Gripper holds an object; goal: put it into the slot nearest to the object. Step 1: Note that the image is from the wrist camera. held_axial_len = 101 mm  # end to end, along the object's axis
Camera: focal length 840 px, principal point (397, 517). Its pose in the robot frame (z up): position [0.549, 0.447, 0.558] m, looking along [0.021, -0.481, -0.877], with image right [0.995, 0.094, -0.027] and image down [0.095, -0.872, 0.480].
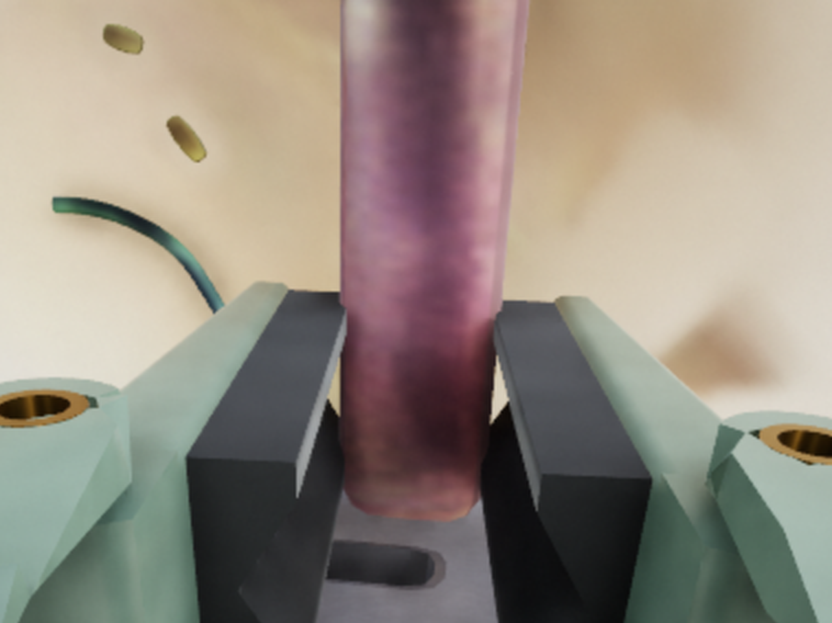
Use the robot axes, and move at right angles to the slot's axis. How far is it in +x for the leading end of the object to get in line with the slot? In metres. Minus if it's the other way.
-0.006
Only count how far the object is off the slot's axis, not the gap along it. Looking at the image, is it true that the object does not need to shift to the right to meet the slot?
Yes
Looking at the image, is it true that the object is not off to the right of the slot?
No
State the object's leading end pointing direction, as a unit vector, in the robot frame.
[0.07, -1.00, 0.02]
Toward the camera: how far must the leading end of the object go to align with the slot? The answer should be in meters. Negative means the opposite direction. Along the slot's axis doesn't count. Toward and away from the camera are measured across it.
0.000
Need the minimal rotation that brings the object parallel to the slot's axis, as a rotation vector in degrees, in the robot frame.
[1, 0, -4]
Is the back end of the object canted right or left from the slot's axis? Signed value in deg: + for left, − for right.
4
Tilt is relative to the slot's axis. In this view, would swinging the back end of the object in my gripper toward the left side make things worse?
Yes
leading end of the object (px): (415, 513)
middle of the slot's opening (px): (363, 562)
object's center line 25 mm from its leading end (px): (422, 322)
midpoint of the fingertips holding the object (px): (416, 386)
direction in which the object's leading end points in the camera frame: [-0.03, 0.88, 0.47]
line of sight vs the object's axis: 63°
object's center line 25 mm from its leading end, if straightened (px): (437, 324)
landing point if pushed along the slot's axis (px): (409, 565)
